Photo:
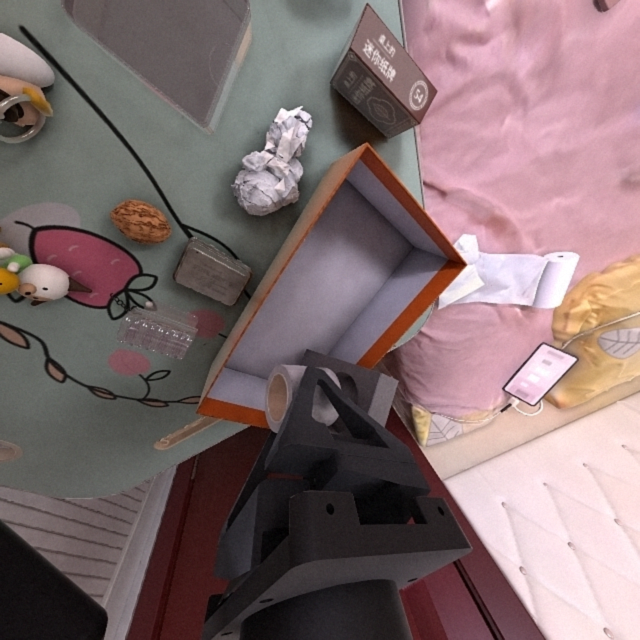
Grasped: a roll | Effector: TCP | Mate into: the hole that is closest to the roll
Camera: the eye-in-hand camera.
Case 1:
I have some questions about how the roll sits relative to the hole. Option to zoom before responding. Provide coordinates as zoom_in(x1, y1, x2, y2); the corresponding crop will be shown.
zoom_in(240, 350, 380, 490)
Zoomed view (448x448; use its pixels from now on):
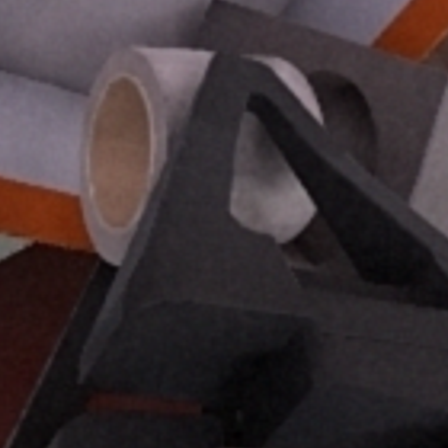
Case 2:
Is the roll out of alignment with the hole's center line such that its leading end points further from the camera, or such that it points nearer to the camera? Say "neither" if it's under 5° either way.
neither
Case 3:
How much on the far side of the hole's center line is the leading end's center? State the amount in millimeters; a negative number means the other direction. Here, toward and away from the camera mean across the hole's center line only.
-3.1
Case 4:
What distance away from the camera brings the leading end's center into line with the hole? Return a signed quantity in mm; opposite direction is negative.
3.1
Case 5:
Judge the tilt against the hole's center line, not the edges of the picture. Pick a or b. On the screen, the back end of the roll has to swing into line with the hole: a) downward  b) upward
b
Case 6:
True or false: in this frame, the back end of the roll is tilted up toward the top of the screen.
False
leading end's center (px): (269, 146)
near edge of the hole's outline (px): (374, 183)
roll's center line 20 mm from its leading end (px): (204, 148)
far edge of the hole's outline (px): (255, 145)
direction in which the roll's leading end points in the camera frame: [0.80, 0.19, 0.56]
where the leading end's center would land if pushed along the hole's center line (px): (315, 160)
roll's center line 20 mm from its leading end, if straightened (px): (207, 126)
